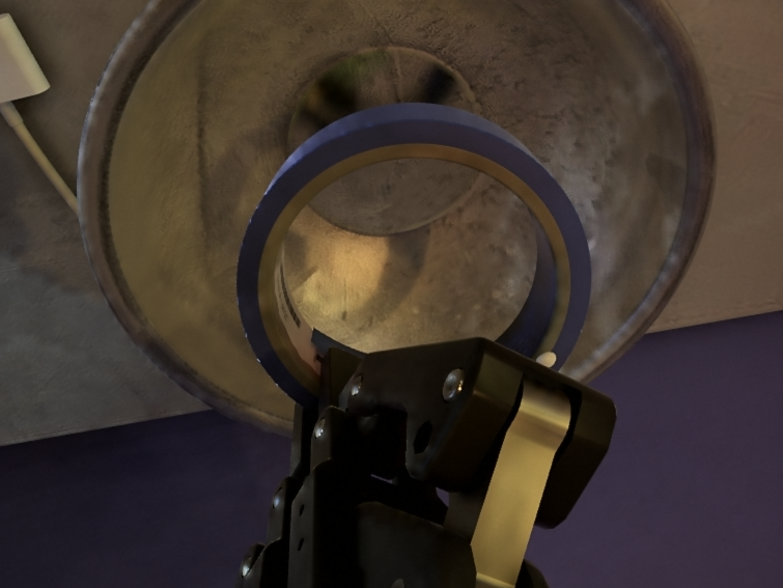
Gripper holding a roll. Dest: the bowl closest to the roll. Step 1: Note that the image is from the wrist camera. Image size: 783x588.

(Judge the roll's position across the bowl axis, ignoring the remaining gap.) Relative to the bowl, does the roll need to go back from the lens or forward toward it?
Back from the lens, 3.9 mm.

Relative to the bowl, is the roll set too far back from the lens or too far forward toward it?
Too far forward toward the lens, 3.9 mm.

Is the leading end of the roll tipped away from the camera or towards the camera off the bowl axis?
Away

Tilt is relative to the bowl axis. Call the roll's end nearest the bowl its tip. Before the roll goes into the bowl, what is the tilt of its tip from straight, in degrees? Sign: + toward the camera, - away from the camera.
-12°

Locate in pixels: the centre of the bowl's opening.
(406, 249)

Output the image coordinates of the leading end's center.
(410, 264)

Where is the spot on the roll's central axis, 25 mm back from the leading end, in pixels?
(414, 300)

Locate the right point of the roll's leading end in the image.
(568, 235)

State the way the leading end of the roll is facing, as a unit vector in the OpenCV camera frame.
[-0.01, -0.43, 0.90]

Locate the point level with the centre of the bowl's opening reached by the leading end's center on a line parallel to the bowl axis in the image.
(405, 239)

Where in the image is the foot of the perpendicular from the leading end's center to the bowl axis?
(411, 274)

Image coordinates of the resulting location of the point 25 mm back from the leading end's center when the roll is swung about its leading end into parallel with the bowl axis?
(421, 316)
